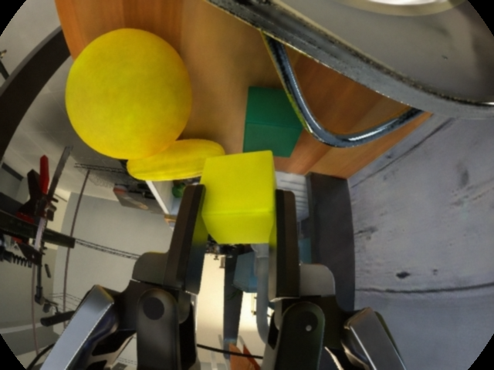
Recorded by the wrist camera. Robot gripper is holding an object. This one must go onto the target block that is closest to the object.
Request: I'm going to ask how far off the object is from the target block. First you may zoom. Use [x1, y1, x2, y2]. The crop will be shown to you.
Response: [180, 50, 370, 240]
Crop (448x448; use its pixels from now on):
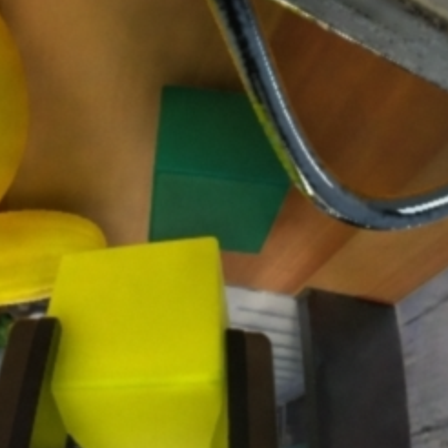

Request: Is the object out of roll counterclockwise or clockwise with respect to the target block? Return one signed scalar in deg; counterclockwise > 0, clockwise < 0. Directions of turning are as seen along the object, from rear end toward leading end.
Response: +16

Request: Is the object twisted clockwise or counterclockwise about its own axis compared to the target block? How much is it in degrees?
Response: counterclockwise, 16°

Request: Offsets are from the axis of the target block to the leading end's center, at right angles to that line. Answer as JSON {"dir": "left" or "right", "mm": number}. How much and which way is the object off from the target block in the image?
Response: {"dir": "left", "mm": 12.3}

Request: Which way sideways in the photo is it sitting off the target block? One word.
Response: left

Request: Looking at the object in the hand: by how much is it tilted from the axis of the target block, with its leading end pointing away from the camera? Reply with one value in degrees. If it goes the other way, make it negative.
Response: +14

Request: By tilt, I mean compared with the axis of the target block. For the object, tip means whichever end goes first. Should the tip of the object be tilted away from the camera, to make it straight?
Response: No

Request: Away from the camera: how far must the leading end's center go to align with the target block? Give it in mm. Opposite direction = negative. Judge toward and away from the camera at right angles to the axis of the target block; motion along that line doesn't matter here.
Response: +2.6

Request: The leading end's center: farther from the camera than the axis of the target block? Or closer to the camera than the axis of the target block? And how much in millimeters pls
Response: closer, 2.6 mm

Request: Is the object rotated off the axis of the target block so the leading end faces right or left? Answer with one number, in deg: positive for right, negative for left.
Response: -1
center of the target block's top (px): [213, 217]
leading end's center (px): [153, 294]
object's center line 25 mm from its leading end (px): [143, 405]
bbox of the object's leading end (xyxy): [60, 233, 231, 340]
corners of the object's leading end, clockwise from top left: [60, 251], [217, 233], [231, 331], [105, 340]
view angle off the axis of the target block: 54°
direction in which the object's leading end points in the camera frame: [0.06, -0.79, 0.61]
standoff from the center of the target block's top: 21.8 mm
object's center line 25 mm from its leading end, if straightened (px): [143, 416]
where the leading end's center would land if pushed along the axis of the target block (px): [159, 208]
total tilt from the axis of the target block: 14°
